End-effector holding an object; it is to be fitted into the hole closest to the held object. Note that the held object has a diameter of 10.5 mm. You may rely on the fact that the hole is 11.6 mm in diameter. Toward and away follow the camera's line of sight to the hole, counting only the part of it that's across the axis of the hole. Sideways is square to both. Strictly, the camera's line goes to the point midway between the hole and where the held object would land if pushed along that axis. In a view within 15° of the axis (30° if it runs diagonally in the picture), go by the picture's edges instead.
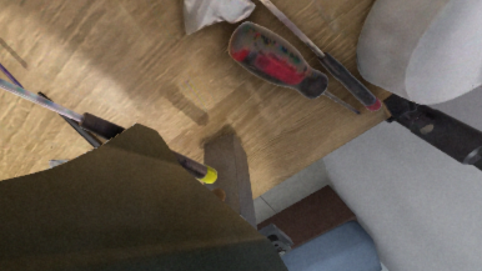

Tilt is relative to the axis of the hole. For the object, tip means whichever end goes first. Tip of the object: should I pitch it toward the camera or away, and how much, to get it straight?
Toward, 2.4°

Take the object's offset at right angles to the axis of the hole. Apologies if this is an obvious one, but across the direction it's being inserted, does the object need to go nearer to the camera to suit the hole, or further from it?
nearer

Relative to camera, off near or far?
Far

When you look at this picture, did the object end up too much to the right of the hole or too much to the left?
right

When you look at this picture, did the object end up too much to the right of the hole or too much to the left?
right

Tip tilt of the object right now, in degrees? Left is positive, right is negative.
-15.2°

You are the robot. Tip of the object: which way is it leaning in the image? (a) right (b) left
a
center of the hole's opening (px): (216, 197)
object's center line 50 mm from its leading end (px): (152, 150)
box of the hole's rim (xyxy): [208, 189, 224, 205]
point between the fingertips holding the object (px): (124, 134)
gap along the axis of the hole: 12.2 mm
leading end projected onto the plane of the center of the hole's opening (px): (220, 185)
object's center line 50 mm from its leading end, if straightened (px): (166, 128)
